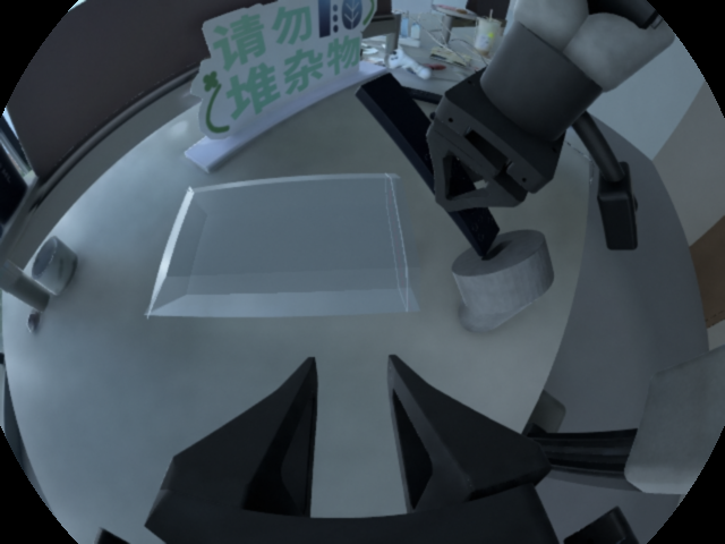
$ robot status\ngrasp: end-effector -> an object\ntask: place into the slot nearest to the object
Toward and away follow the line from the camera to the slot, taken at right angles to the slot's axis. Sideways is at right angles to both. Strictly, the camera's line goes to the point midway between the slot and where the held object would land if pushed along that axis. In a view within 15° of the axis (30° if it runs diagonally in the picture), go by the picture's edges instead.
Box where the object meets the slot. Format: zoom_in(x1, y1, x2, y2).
zoom_in(360, 90, 600, 330)
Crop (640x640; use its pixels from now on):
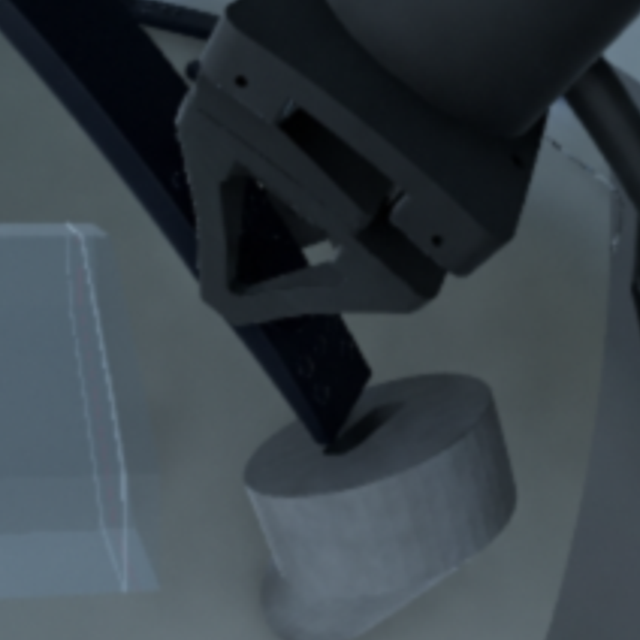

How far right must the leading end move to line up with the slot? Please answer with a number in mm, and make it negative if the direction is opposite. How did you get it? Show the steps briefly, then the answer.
Leading end at (344, 409), slot at (364, 427)
Gap along the axis ≈ 6.4 mm
Pushed straight in, it lands at (350, 426)
Its miss has a component of 13.0 px left
Scale that way ≈ 2.84 px/mm
Offset = 13.0 / 2.84 = 4.6 mm
Final answer: 4.6

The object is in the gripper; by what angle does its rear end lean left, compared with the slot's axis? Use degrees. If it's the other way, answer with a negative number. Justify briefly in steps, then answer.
Leading end at (344, 409)
50 mm back along its center line: (270, 290)
If it were straight, that would be at (289, 273)
The difference has a component of 23.4 px left
At about 3.01 px/mm, that's 23.4 / 3.01 = 7.8 mm
Its rear end leans asin(7.8 / 50) = 9° that way, so its leading end points right
Final answer: 9

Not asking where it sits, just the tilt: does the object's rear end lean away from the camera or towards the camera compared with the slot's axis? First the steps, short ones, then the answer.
If it were straight, the object would be seen about 73° from end-on
It's seen about 61° from end-on
Its rear end leans 73 - 61 = 12° towards the camera, so its leading end points away from the camera
Final answer: Towards

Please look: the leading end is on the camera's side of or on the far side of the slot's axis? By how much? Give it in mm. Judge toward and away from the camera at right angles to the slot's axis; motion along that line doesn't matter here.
Can't tell exactly from this view: somewhere between 4.0 mm to the far side and 17.0 mm to the far side. I'd look again from closer, or from another side.

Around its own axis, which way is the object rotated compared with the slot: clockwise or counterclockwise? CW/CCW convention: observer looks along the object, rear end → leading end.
Counterclockwise

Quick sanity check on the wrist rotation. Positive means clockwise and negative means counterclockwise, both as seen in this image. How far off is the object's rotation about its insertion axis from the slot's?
-6°
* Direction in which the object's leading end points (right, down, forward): [0.64, 0.71, 0.30]
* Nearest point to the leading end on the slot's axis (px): (358, 410)
